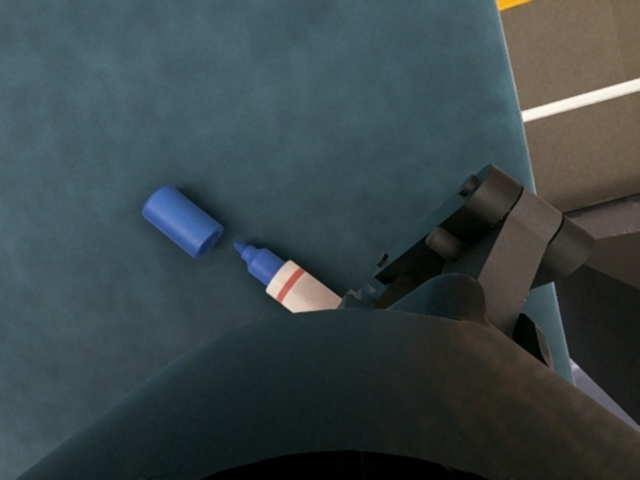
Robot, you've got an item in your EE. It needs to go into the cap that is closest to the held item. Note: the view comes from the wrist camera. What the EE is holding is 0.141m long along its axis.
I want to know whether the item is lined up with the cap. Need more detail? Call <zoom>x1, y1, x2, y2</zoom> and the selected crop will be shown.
<zoom>150, 170, 280, 300</zoom>
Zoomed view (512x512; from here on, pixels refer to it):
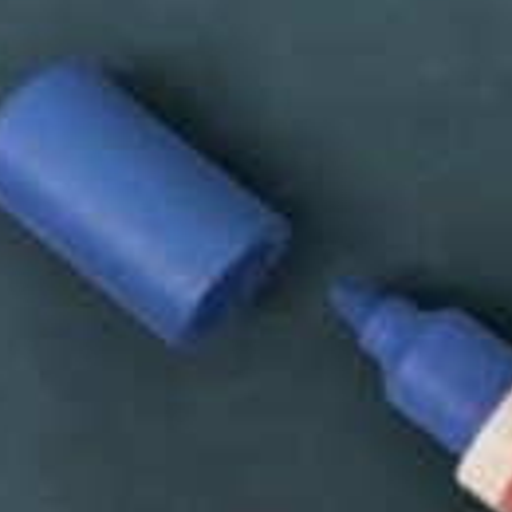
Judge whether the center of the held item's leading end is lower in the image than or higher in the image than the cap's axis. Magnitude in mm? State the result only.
higher, 7 mm
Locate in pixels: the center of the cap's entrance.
[235, 287]
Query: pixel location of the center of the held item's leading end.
[334, 285]
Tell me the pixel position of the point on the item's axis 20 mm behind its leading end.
[467, 387]
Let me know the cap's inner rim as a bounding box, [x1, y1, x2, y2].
[192, 240, 276, 335]
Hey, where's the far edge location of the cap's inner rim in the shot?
[246, 295]
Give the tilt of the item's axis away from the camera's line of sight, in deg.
73°
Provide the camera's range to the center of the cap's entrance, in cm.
18.4 cm
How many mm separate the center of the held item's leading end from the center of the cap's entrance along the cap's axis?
8 mm
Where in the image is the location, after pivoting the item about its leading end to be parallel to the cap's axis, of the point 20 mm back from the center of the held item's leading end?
[466, 393]
